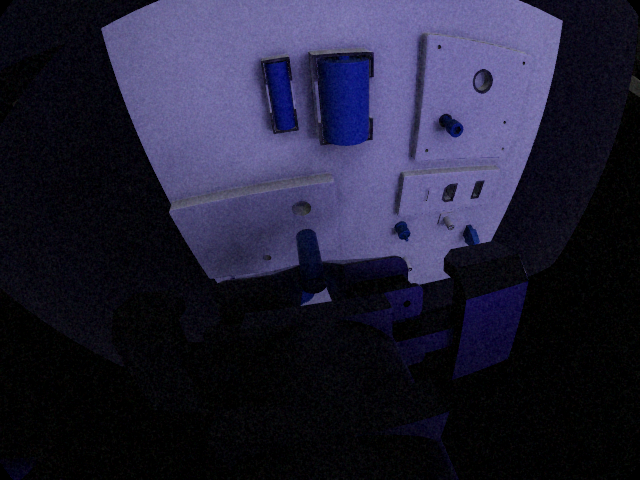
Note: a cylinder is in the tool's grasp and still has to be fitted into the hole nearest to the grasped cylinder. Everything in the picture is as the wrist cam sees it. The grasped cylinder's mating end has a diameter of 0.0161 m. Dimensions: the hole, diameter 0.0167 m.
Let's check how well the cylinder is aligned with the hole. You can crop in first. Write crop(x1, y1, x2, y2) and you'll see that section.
crop(250, 160, 400, 310)
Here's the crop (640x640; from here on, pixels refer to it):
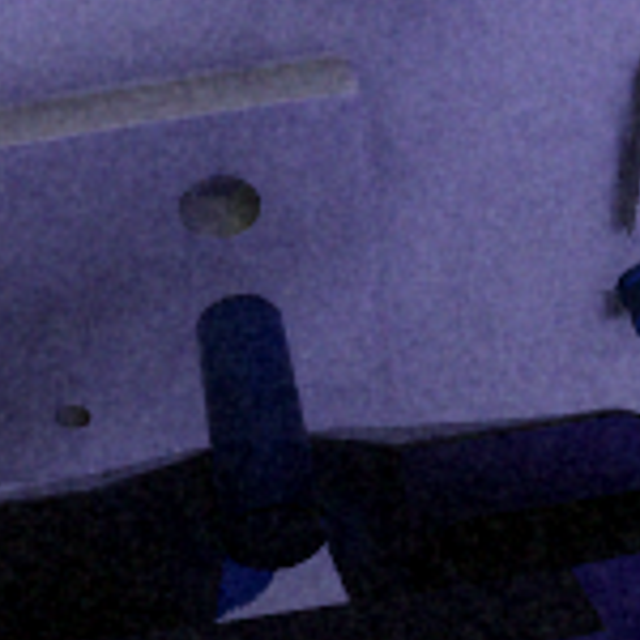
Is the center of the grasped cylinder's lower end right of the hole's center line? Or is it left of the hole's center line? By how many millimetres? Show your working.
Leading end at (239, 326), hole at (219, 208)
Gap along the axis ≈ 36.3 mm
Pushed straight in, it lands at (222, 199)
Its miss has a component of 3.8 px right
Scale that way ≈ 4.88 px/mm
Offset = 3.8 / 4.88 = 0.8 mm
So: Right, 0.8 mm
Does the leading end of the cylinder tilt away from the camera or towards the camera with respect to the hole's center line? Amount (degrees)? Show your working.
If it were straight, the cylinder would be seen about 46° from end-on
It's seen about 41° from end-on
Its back end leans 46 - 41 = 5° towards the camera, so its leading end points away from the camera
So: Away, 5°
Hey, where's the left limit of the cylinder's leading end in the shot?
(195, 333)
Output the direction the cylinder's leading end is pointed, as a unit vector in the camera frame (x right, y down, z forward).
[-0.14, -0.66, 0.73]
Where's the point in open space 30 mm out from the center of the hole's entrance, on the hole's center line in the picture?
(233, 311)
